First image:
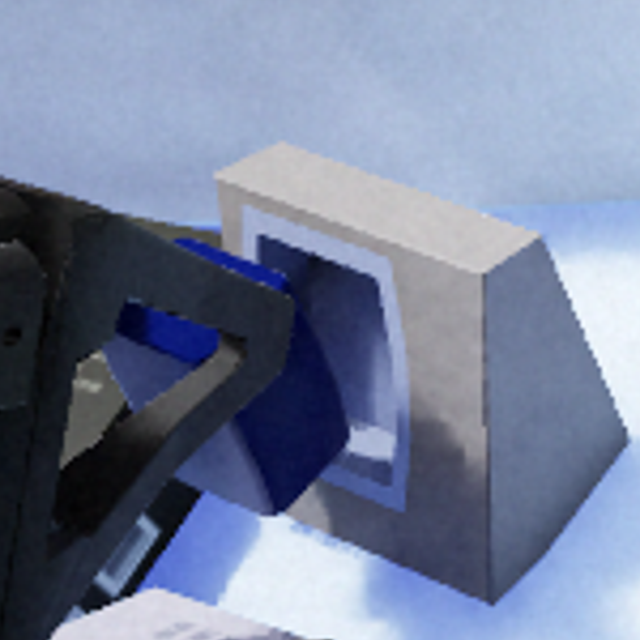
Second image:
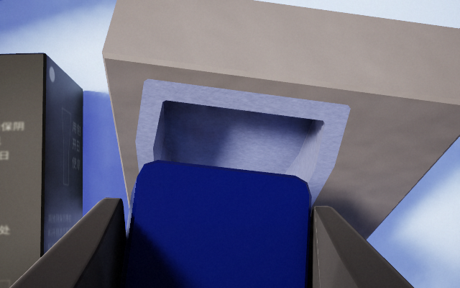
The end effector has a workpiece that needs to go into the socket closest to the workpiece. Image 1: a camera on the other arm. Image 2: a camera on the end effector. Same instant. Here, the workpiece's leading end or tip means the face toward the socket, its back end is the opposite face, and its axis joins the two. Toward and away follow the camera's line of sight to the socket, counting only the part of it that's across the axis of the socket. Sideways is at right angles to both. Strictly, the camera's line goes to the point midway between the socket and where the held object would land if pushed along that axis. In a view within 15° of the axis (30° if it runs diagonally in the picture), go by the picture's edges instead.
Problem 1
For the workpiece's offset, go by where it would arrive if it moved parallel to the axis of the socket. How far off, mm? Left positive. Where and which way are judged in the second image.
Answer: 3.0 mm
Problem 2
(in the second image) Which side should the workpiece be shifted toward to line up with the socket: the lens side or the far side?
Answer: the far side
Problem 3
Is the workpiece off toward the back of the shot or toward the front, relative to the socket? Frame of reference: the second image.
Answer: Toward the front
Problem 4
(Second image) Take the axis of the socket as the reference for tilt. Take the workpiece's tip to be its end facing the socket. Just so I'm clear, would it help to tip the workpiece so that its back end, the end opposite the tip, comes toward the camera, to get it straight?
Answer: Yes
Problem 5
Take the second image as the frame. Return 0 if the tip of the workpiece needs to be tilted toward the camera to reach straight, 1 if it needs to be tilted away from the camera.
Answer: 1
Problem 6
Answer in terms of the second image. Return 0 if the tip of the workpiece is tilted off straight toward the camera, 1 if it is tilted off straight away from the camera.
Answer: 0
